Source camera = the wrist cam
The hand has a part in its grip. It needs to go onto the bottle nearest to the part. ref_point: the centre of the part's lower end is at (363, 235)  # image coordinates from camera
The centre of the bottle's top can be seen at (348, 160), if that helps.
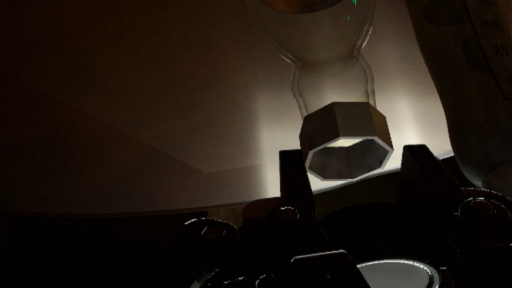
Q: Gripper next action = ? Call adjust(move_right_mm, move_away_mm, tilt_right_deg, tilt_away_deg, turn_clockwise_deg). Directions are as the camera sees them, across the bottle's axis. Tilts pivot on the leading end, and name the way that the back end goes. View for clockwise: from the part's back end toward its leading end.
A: adjust(-0.2, 7.3, -2, 8, 0)
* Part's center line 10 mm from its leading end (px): (370, 266)
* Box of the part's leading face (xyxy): [302, 199, 423, 265]
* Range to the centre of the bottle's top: 17.7 cm
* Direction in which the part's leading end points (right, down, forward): [-0.06, -0.75, 0.66]
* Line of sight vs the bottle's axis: 60 degrees
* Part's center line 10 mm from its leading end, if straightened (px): (369, 268)
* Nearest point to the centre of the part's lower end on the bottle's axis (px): (364, 244)
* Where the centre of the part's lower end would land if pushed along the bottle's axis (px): (346, 148)
